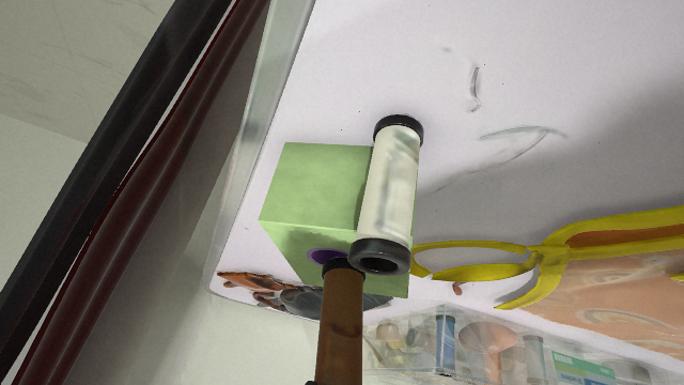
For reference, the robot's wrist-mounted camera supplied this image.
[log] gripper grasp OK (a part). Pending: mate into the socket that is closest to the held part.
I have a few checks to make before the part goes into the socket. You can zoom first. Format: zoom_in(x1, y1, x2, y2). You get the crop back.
zoom_in(210, 185, 410, 385)
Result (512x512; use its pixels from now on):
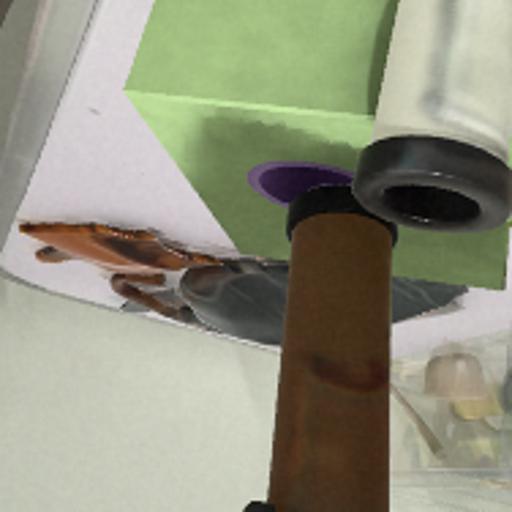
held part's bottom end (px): (343, 212)
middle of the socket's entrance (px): (320, 192)
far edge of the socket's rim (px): (317, 212)
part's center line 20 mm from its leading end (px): (336, 329)
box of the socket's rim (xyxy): [259, 166, 382, 215]
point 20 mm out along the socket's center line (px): (296, 312)
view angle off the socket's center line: 70°
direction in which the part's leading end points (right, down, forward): [0.05, -0.73, 0.68]
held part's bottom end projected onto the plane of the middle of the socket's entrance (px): (346, 196)
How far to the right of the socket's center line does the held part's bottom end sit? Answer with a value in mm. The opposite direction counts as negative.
4
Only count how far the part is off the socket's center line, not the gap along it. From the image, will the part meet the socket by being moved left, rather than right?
Yes
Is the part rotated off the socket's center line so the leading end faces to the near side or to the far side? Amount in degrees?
12° to the far side
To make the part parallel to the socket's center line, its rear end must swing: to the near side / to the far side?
far side
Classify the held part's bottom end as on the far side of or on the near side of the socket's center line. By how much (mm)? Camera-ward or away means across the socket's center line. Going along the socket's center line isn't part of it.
1 mm to the near side
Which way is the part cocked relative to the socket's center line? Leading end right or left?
left
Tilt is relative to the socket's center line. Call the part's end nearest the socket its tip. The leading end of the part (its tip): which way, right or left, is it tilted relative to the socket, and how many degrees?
Left, 6°
